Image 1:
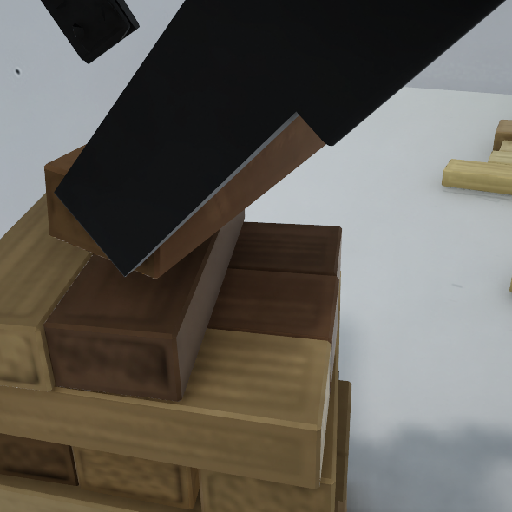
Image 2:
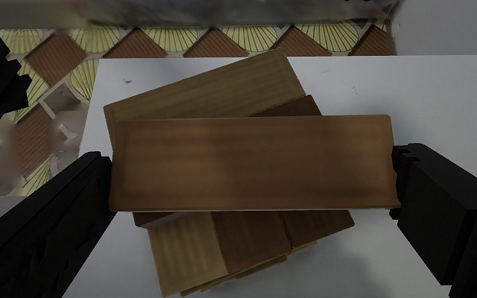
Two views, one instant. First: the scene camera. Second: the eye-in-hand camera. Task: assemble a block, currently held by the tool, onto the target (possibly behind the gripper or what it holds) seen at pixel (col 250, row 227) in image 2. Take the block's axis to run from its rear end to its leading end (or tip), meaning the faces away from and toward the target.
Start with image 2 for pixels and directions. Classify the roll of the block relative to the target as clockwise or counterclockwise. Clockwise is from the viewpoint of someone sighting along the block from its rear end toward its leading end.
clockwise
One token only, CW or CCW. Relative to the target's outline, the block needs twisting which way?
CCW
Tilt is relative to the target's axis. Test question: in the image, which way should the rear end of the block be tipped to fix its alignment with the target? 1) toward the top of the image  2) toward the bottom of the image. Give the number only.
1
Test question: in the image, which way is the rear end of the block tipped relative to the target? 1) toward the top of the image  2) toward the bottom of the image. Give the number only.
2
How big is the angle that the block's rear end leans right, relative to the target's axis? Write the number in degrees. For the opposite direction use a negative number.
0
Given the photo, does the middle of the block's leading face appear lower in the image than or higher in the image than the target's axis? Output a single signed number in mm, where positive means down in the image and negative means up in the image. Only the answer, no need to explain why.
-13.5
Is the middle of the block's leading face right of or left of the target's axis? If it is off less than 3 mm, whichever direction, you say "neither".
neither
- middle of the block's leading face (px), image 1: x=210, y=181
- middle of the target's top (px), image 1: x=275, y=299
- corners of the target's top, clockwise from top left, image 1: x=227, y=266, x=339, y=273, x=333, y=339, x=205, y=327
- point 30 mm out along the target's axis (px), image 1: x=273, y=151
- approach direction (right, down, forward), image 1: [0.11, 0.89, 0.45]
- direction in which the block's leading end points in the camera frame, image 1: [0.01, 0.86, 0.51]
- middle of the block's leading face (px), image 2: x=251, y=170
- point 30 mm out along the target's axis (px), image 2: x=250, y=216
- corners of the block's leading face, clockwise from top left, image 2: x=135, y=134, x=369, y=129, x=378, y=209, x=129, y=212
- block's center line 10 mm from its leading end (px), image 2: x=251, y=163
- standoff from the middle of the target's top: 21.9 mm
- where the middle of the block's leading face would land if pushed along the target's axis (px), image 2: x=251, y=187
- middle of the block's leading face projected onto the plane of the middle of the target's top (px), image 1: x=215, y=280
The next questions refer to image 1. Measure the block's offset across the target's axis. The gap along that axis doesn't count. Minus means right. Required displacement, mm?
-11.4 mm
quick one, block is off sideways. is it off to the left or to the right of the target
to the left
